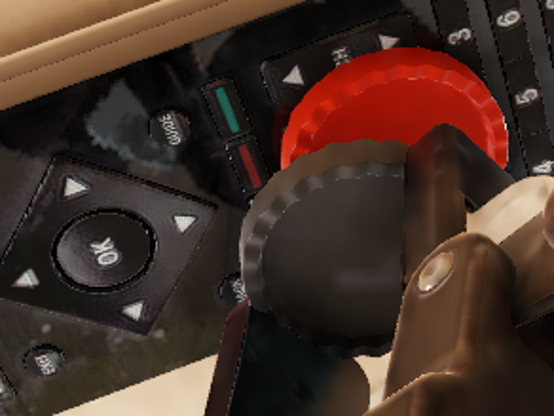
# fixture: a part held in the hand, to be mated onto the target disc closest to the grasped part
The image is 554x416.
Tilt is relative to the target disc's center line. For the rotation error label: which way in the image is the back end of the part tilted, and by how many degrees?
Left, 7°

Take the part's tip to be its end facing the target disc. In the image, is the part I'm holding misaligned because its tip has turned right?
Yes

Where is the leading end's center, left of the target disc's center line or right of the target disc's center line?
Left

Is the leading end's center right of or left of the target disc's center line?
Left
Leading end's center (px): [360, 238]
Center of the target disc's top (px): [400, 166]
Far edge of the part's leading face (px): [398, 322]
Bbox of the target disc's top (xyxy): [288, 65, 508, 260]
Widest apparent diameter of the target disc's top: 229 px
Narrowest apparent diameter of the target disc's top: 184 px
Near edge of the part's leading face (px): [318, 145]
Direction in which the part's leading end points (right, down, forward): [-0.12, -0.53, 0.84]
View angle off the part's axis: 38°
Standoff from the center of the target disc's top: 11.4 mm
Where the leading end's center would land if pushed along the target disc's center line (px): [342, 192]
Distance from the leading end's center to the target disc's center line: 9.1 mm
